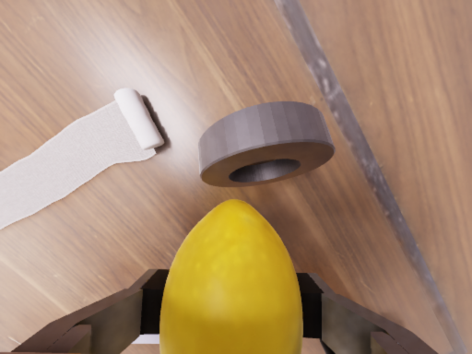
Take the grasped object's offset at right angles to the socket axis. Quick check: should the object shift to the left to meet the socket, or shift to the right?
It should shift to the right.
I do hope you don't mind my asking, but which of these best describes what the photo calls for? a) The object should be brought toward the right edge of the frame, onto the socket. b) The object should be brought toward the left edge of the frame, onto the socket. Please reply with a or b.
a
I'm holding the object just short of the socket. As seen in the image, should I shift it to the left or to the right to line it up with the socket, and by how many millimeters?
To the right, 15.9 mm
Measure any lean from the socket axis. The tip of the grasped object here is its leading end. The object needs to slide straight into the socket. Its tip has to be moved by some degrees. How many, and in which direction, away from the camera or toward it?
11 degrees, away from the camera.
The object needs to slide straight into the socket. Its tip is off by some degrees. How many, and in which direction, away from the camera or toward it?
11 degrees, toward the camera.
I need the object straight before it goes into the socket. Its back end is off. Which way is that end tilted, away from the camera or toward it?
Away from the camera.
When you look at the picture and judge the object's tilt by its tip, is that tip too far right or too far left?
The tip is too far right.
